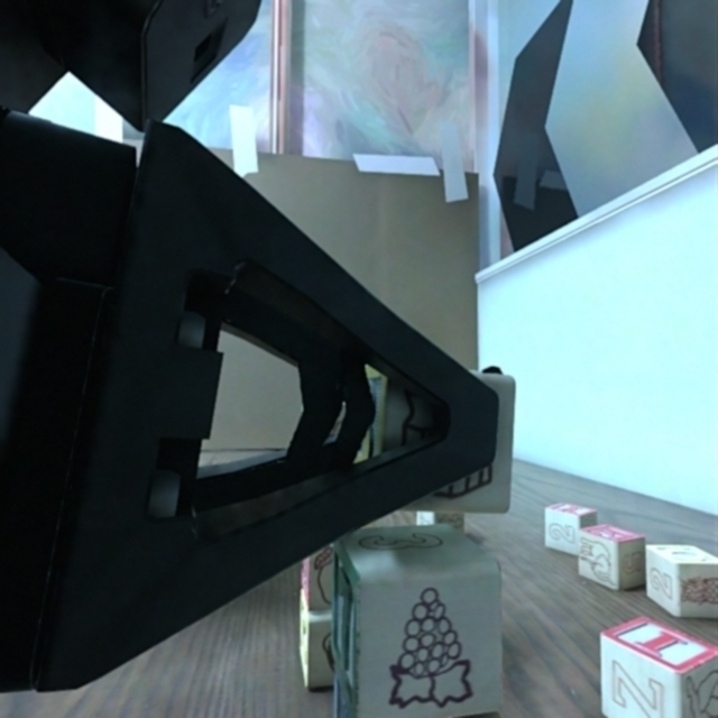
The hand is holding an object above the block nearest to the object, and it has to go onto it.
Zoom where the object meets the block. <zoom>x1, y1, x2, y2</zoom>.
<zoom>230, 330, 550, 650</zoom>
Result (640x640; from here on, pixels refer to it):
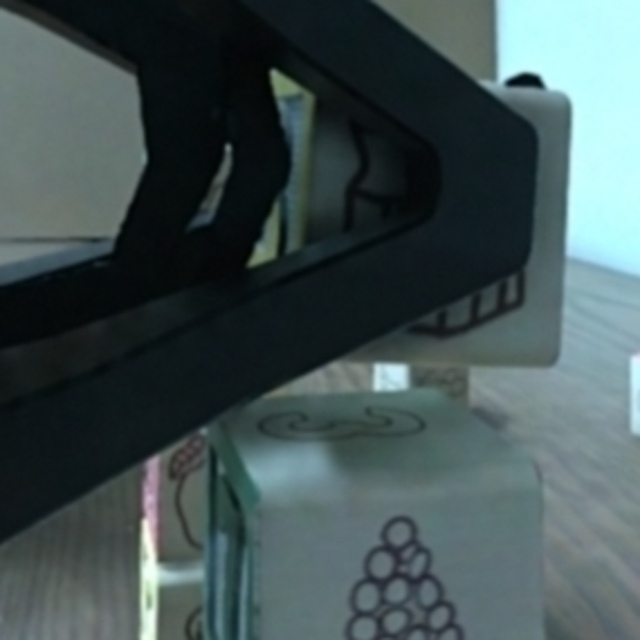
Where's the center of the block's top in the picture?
(357, 425)
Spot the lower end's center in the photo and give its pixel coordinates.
(375, 340)
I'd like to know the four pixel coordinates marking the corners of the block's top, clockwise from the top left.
(205, 395), (432, 383), (544, 462), (252, 483)
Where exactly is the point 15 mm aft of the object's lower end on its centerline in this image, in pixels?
(384, 210)
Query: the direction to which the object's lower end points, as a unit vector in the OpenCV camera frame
[-0.08, 0.99, -0.10]
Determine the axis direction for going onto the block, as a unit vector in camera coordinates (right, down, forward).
[-0.01, 1.00, -0.06]
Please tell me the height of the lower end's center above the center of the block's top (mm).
9.3
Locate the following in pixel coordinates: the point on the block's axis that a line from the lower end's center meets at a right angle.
(357, 342)
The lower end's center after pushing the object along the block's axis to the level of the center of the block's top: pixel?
(374, 422)
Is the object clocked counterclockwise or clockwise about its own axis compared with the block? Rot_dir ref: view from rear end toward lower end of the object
Counterclockwise
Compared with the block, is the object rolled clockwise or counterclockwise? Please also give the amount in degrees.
3° counterclockwise
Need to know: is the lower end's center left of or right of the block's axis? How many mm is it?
2.0 mm right
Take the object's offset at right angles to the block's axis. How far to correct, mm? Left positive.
2.0 mm
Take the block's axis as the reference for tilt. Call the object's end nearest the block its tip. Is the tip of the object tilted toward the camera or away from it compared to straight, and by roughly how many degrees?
Toward the camera, 3°
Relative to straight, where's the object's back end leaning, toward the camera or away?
It's leaning away from the camera.
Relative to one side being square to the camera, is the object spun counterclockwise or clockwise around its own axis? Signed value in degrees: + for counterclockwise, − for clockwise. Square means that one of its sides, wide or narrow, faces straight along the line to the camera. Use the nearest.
23
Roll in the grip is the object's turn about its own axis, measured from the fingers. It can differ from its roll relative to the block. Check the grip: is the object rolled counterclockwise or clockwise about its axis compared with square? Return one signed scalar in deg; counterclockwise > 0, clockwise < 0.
-8
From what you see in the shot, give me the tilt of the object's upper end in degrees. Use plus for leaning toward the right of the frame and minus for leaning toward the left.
4°
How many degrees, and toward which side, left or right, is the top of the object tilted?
4 degrees, right
